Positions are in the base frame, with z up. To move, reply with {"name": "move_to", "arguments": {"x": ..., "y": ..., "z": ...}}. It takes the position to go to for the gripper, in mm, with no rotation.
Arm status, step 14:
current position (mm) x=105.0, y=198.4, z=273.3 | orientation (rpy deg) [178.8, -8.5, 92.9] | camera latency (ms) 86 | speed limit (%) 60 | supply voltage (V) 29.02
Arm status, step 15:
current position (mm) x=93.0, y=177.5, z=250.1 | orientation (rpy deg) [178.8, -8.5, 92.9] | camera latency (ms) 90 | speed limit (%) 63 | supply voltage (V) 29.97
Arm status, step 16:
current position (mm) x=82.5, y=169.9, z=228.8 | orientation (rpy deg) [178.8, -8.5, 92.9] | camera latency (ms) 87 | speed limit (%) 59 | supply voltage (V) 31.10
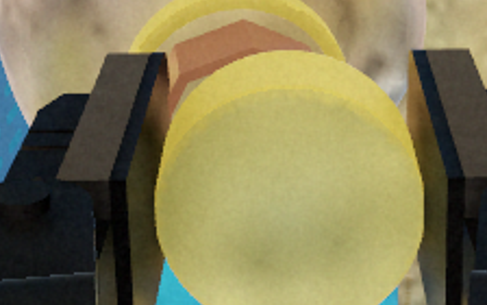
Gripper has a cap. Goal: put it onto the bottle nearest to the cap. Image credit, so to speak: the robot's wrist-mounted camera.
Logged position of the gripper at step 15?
x=93.0, y=177.5, z=250.1

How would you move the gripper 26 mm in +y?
{"name": "move_to", "arguments": {"x": 82.5, "y": 195.9, "z": 228.8}}
